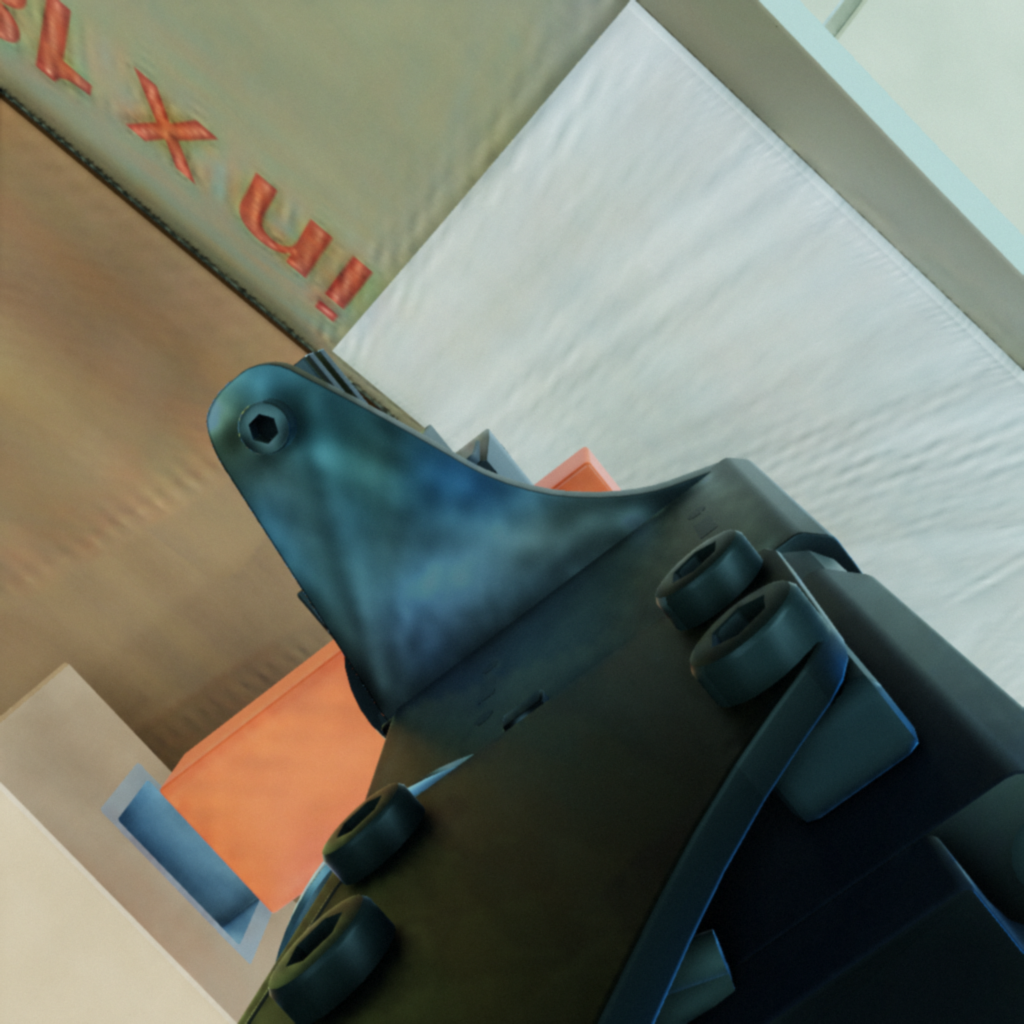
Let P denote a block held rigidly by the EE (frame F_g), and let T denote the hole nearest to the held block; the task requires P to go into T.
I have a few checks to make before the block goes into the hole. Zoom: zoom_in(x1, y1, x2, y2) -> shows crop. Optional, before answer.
zoom_in(0, 644, 380, 1024)
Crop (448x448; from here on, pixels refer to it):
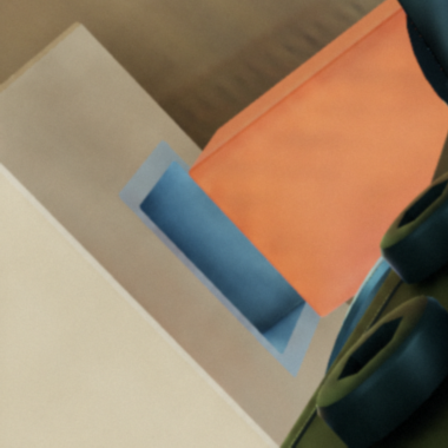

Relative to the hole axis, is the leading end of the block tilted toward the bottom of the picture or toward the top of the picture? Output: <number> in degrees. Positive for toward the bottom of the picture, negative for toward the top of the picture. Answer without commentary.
-1

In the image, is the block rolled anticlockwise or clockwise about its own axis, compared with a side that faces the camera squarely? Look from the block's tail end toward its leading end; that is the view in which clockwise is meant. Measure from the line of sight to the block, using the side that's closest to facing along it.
anticlockwise

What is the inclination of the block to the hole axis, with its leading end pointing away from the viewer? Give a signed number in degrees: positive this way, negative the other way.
1

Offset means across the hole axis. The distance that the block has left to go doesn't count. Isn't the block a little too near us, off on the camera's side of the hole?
Yes

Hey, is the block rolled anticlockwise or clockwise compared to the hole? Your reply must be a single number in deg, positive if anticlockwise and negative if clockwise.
1
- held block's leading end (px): [267, 223]
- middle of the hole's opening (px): [226, 255]
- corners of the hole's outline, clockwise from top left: [174, 159], [307, 299], [282, 355], [138, 206]
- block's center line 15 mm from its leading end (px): [346, 164]
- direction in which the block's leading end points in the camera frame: [-0.78, 0.60, 0.17]

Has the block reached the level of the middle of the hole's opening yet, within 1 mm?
no
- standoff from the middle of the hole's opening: 10.6 mm
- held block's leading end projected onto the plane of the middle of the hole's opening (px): [213, 266]
